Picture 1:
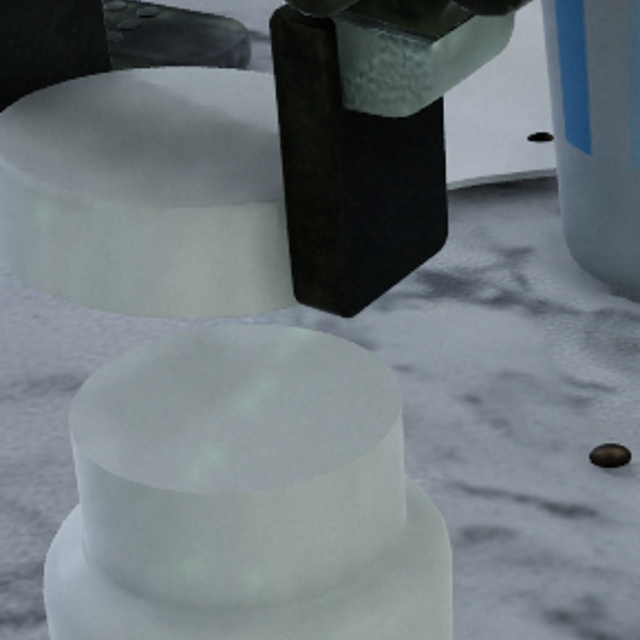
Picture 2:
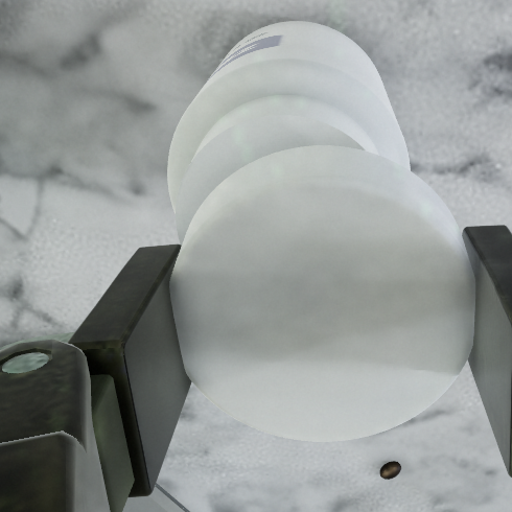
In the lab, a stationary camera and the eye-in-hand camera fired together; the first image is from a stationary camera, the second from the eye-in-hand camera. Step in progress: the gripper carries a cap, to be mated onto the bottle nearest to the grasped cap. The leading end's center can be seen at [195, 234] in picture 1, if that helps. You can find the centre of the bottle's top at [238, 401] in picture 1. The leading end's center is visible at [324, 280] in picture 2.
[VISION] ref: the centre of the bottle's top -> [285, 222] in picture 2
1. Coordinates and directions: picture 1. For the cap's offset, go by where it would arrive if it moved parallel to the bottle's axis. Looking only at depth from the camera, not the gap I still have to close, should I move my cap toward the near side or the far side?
Toward the near side.
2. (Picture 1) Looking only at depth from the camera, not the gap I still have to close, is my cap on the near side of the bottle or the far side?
It's on the far side.
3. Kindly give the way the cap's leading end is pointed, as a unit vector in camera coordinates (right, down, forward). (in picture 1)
[-0.09, 0.88, 0.46]
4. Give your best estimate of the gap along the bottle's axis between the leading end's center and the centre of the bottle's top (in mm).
20.3 mm
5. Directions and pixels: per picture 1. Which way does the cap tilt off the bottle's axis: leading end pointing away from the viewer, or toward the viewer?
Toward
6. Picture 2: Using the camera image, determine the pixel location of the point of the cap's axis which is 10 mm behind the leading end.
[324, 312]
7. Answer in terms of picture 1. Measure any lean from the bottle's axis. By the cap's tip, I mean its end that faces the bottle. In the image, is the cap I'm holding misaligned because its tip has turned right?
No
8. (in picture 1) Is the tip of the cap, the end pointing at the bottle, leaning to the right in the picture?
No
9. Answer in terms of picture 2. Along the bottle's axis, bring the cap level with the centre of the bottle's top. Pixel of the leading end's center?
[323, 234]
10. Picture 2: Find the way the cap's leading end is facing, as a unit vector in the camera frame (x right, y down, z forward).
[-0.02, -0.48, 0.88]
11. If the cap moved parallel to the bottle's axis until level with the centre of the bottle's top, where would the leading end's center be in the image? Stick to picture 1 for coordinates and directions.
[209, 376]
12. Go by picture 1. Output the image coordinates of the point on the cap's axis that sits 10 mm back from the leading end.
[193, 158]
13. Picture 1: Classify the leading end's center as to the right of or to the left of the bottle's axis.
Left
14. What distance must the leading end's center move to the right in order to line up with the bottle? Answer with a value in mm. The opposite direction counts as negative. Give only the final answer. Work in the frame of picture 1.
3.3
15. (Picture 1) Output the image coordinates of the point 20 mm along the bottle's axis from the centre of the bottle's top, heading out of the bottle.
[225, 260]
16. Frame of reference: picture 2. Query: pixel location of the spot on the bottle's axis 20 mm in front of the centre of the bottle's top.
[280, 267]
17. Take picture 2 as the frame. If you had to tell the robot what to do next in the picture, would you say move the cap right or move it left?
I'd say move it left.
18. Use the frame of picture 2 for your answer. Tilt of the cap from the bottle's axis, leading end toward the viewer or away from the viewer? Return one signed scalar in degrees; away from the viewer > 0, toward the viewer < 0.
-4
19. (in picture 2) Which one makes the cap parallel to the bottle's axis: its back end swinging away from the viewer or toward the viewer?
Toward
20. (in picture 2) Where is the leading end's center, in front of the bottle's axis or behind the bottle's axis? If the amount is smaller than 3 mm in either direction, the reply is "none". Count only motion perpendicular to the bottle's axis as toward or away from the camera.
none
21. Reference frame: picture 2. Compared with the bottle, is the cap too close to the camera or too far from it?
Too far
